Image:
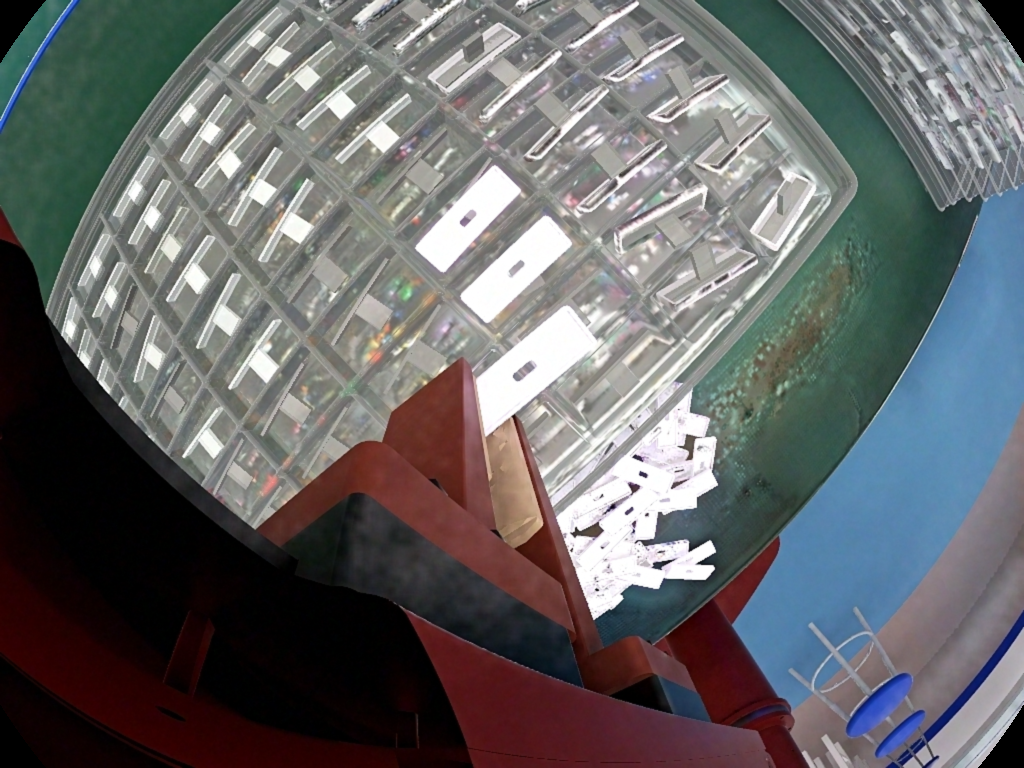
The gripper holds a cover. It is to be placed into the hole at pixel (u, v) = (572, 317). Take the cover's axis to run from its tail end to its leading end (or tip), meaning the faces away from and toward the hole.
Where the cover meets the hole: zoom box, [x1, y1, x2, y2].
[360, 140, 730, 510]
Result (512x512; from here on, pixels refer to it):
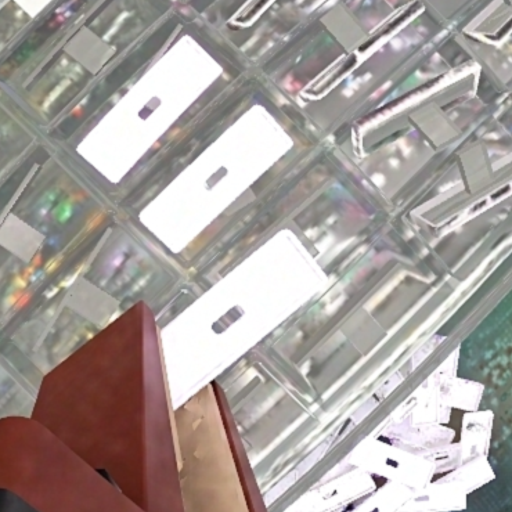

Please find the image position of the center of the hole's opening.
[294, 246]

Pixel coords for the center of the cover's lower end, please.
[227, 319]

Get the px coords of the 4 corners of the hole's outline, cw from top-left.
[192, 277], [326, 147], [391, 217], [260, 346]

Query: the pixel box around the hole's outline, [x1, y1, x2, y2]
[192, 147, 391, 346]

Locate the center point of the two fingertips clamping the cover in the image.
[134, 387]

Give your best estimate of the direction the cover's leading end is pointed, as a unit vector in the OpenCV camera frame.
[-0.08, -0.16, 0.98]

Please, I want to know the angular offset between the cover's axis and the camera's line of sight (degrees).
10 degrees

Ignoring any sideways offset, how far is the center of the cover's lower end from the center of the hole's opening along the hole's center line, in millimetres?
Unclear when looking along the axis: probably 19 to 33 mm. A side view would settle it.

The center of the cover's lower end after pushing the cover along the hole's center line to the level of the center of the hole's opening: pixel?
[225, 306]

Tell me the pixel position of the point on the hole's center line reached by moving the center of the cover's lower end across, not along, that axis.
[312, 244]

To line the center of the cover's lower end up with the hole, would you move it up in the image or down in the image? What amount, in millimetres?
up, 13.2 mm

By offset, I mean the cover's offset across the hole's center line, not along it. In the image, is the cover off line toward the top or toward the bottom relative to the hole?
Toward the bottom

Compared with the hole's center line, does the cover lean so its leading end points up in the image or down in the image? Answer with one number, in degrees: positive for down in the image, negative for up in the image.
-1

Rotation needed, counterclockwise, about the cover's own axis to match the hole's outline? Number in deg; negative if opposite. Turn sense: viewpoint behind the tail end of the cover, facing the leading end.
5
